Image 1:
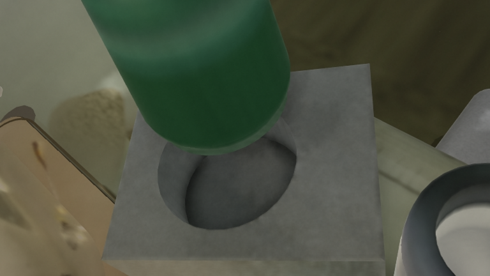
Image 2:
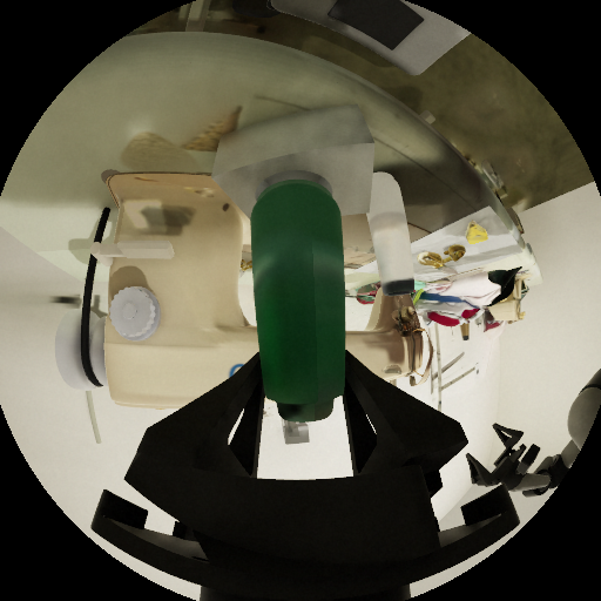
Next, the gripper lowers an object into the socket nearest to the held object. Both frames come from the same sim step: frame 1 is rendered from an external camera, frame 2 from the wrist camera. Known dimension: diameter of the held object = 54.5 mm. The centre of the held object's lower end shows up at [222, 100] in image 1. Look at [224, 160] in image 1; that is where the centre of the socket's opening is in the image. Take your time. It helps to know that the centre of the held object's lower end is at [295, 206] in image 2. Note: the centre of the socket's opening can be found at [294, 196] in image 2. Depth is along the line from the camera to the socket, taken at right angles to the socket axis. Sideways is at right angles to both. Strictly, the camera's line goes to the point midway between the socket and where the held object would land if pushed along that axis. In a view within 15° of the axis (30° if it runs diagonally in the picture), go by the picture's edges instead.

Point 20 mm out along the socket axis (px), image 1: [207, 133]
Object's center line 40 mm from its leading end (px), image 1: [184, 13]
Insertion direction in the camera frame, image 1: [0.26, 0.51, 0.82]
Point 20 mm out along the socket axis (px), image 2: [295, 218]
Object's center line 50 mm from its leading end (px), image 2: [298, 280]
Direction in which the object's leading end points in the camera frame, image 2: [-0.05, -0.97, 0.25]
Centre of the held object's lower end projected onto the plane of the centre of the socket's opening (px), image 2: [293, 183]
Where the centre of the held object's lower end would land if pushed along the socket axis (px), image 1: [236, 128]

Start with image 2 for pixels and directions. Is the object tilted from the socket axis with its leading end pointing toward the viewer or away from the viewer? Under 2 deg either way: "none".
Away

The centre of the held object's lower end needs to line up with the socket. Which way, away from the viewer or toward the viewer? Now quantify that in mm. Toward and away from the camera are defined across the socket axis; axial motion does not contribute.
Away, 15 mm

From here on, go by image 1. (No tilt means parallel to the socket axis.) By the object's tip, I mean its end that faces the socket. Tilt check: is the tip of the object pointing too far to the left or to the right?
left

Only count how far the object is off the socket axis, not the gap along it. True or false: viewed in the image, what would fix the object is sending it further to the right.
False

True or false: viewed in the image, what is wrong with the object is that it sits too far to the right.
True
